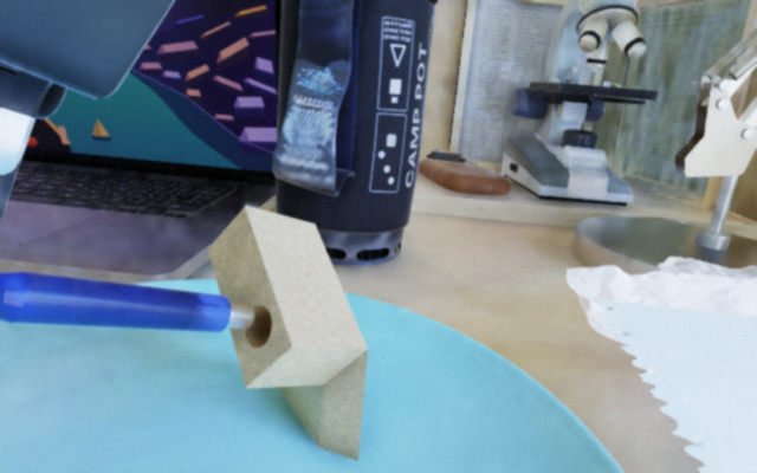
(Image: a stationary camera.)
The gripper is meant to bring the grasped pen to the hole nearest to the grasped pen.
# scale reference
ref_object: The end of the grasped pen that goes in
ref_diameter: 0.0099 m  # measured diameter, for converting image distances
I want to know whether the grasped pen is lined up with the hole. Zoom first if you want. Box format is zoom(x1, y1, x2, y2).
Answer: zoom(120, 250, 310, 440)
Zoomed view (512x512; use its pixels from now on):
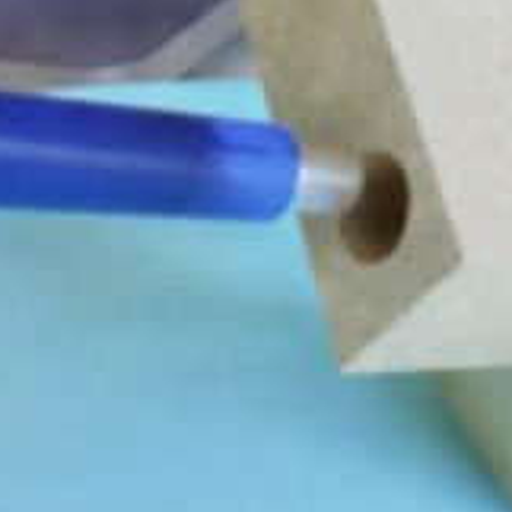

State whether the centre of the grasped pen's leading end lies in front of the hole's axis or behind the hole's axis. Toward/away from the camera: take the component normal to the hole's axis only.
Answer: Behind

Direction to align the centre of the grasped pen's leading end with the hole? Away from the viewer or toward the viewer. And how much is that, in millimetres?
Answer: Toward, 1.8 mm

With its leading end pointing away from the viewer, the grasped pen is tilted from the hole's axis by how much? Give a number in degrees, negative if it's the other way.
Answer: 0
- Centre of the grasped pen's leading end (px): (348, 180)
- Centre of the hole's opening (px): (372, 207)
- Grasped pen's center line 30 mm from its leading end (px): (60, 158)
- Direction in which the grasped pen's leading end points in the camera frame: [0.64, 0.18, 0.75]
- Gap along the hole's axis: 2.0 mm
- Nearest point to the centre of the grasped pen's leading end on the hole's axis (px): (356, 206)
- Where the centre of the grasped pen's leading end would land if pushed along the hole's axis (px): (364, 181)
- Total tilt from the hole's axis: 0°
